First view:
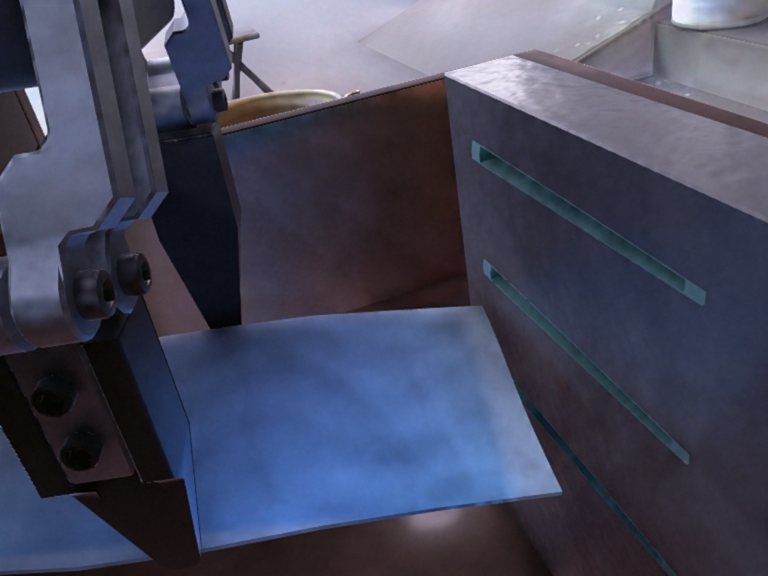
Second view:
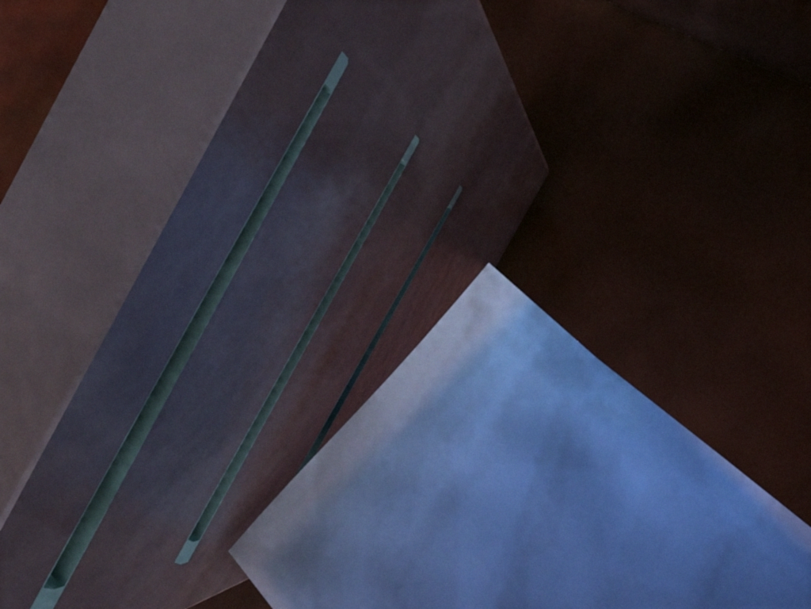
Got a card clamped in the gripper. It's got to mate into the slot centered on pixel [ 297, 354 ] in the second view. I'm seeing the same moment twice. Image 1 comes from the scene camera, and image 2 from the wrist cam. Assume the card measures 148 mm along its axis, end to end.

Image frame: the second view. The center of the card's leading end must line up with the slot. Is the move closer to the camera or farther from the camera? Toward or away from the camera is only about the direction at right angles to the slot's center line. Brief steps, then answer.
The second view: leading end at x=353, y=408, slot at x=297, y=354
The first view: leading end at x=517, y=381, slot at x=562, y=341
Let g be the gap along the axis, d the offset away from the second view's camera, and s the offset downward in the second view
s ≈ 2.8 mm
In the second view it looks 13.6 mm out along the axis: 0.93 g + 0.37 d = 13.6
In the first view it looks 5.5 mm across the axis (down is positive): 0.62 d - 0.79 s = 5.5
Solving: g = 9.7 mm, d = 12.4 mm
=> Closer
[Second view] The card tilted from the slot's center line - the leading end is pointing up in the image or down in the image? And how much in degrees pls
15° up
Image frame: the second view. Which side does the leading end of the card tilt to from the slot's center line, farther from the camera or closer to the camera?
Farther
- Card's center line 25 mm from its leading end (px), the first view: x=414, y=393
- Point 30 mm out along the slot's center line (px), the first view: x=442, y=384
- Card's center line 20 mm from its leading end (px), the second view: x=427, y=493
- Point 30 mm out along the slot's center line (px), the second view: x=448, y=449
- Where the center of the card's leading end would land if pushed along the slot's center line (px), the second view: x=309, y=381
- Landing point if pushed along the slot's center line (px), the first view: x=552, y=369
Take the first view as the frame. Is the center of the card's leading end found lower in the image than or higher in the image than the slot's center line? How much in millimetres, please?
5.3 mm lower
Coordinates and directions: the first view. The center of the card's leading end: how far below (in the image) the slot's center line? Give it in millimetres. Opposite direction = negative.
+5.3
